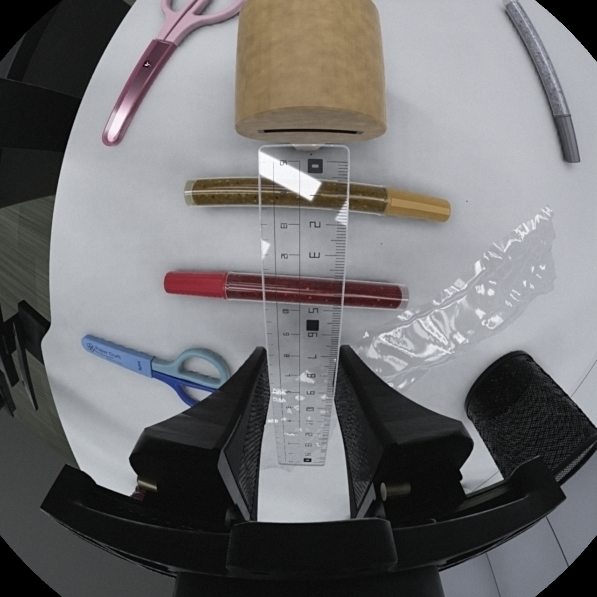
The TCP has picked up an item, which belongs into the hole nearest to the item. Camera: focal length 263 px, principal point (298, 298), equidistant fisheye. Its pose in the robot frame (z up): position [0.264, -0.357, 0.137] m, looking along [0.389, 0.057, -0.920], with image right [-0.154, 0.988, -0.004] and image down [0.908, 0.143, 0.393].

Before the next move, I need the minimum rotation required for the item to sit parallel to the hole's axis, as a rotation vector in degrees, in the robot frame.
[0, -1, 0]
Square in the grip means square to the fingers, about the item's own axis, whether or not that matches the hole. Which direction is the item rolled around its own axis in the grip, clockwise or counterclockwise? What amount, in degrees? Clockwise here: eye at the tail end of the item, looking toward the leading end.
3 degrees counterclockwise
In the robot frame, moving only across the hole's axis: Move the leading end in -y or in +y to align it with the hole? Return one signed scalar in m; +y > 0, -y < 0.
0.0024
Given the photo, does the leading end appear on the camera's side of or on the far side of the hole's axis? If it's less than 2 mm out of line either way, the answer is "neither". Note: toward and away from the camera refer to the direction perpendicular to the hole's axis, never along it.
camera's side
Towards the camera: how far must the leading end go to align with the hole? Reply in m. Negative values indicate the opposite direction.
-0.0072
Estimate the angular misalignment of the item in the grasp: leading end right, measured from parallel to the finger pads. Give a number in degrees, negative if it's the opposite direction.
1
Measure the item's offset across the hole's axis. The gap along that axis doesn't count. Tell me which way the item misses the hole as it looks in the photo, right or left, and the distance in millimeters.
Left, 2.2 millimeters
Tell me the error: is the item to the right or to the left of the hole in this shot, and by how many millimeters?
To the left, 2.2 millimeters
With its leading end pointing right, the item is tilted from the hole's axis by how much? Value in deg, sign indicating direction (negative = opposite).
0
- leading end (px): (303, 144)
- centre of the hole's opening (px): (310, 130)
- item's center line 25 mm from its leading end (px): (303, 222)
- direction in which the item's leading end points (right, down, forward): [0.00, -0.91, -0.41]
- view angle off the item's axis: 80 degrees
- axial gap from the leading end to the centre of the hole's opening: 0.0064 m
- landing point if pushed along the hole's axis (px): (303, 125)
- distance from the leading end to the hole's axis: 0.0075 m
